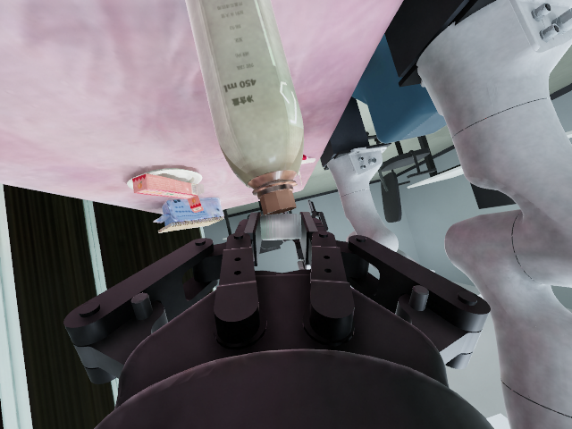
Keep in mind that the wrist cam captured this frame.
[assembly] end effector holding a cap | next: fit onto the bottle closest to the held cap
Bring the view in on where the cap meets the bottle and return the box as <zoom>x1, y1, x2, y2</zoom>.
<zoom>230, 170, 330, 270</zoom>
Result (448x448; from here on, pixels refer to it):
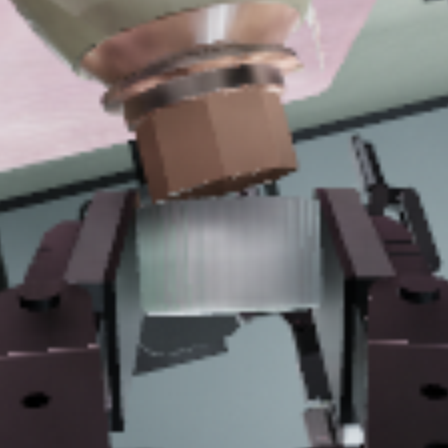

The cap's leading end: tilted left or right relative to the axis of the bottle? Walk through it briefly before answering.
Leading end at (228, 206)
10 mm back along its center line: (231, 270)
If it were straight, that would be at (244, 268)
The difference has a component of 12.8 px left
At about 6.43 px/mm, that's 12.8 / 6.43 = 2.0 mm
Its rear end leans asin(2.0 / 10) = 12° that way, so its leading end points right
=> Right

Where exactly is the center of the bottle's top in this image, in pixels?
(226, 186)

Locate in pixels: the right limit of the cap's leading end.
(320, 202)

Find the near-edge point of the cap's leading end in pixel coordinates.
(226, 196)

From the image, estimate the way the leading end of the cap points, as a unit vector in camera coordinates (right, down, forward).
[-0.04, -0.99, 0.10]

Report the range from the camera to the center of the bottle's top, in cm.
15.3 cm

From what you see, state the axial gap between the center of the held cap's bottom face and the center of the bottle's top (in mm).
3.0 mm

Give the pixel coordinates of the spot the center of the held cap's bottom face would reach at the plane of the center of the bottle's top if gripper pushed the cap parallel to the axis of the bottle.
(224, 187)

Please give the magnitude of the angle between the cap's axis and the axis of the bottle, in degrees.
12°
